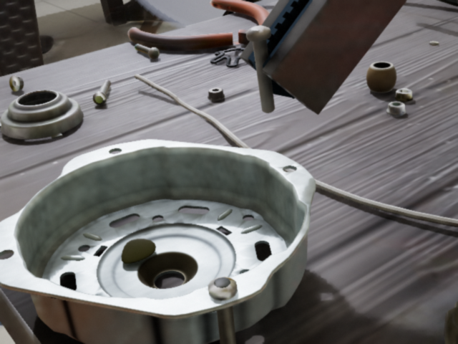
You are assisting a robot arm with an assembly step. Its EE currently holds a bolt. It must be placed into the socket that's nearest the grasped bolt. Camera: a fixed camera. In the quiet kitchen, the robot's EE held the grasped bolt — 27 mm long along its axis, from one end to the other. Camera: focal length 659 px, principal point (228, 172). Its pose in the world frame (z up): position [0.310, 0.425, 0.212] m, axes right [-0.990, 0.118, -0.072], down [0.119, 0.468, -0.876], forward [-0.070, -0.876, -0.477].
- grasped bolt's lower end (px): (268, 111)
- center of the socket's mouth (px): (289, 168)
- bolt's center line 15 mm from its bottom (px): (262, 67)
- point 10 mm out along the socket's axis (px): (288, 141)
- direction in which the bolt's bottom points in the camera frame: [0.15, 0.84, 0.53]
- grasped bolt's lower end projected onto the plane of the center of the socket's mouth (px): (271, 168)
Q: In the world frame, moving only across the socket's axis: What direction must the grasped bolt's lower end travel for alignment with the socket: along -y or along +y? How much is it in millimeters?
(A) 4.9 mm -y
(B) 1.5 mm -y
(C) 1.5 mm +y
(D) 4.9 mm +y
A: C
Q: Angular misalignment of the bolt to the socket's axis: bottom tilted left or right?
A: right
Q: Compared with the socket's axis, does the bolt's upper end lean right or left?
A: left
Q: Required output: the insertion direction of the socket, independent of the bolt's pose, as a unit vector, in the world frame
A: [0.00, 0.00, -1.00]
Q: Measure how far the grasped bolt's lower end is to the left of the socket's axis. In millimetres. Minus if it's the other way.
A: 6.1
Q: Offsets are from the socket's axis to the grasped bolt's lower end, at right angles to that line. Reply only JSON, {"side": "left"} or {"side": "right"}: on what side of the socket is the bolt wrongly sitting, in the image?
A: {"side": "left"}
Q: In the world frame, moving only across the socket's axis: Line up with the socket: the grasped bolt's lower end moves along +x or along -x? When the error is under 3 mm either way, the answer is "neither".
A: -x
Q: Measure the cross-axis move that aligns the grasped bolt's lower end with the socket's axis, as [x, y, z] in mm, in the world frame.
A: [-5.9, 1.5, 0.0]
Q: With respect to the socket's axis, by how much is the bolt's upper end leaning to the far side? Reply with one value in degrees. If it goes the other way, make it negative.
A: -4
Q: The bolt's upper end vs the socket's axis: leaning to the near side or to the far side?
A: near side
